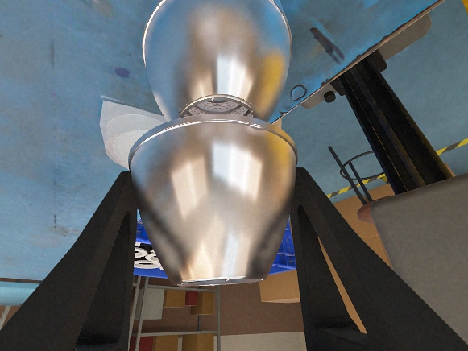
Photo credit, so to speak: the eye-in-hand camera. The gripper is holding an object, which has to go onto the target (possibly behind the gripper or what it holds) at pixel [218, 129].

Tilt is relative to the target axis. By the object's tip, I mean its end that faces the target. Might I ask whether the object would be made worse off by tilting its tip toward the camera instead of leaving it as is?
Yes
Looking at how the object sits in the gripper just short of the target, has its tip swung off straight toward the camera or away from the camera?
Its tip has swung 4.6° toward the camera.
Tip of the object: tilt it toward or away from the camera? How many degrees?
Away, 4.6°
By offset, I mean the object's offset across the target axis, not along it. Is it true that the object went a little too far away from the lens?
Yes
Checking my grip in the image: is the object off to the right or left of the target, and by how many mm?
Left, 1.9 mm
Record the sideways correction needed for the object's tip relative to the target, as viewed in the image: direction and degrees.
Right, 2.1°
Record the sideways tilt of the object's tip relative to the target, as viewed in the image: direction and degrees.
Left, 2.1°
